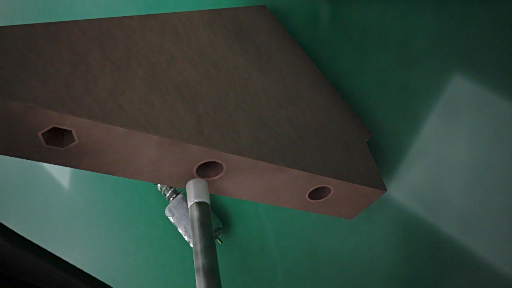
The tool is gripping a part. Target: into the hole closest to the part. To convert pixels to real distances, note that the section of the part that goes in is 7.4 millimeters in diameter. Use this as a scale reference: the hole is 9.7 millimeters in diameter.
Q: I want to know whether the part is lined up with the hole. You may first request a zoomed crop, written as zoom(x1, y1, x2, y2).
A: zoom(110, 110, 250, 250)
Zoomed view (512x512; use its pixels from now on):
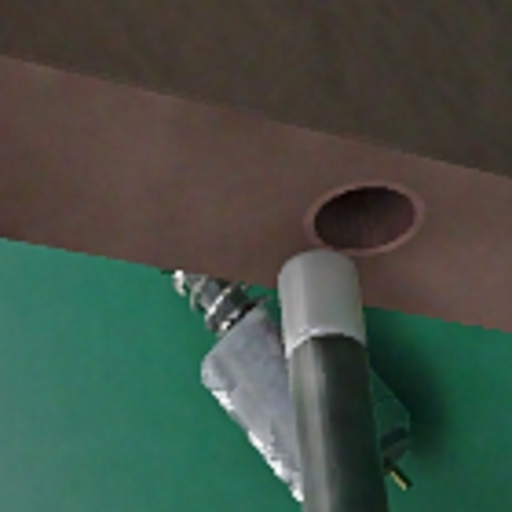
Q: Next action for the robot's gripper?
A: Swing the part's back end 4° further from the camera, pivoting on its leading end. Shift the part 5.2 mm to the right and 3.2 mm nearer to the camera. Then slide it straight in.
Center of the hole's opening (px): (364, 219)
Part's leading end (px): (317, 270)
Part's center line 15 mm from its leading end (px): (333, 400)
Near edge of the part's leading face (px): (312, 245)
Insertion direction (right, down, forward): [-0.19, -0.76, 0.63]
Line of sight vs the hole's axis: 53°
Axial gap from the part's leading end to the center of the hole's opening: 2.6 mm
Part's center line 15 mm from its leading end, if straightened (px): (336, 406)
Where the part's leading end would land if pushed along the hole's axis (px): (313, 247)
